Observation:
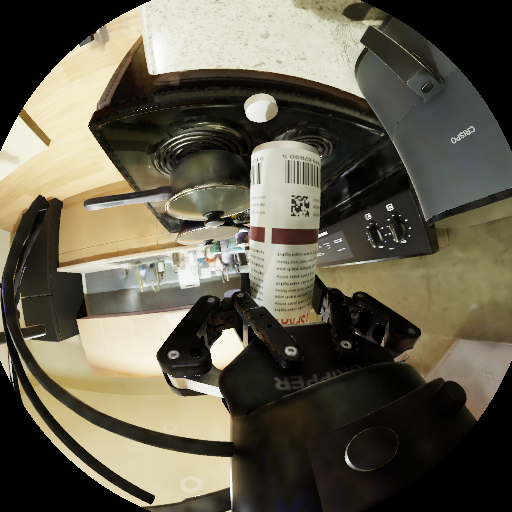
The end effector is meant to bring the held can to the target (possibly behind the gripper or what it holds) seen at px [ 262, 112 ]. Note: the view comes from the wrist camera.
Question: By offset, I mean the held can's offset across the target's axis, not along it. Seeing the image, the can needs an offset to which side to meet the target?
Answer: The left
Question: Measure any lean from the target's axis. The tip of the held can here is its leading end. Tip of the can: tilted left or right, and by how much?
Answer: Right by 14.4°
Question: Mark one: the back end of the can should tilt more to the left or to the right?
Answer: right
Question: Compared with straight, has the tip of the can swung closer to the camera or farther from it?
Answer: closer
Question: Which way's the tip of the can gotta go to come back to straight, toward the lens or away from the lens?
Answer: Away
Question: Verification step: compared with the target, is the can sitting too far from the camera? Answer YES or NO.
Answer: YES
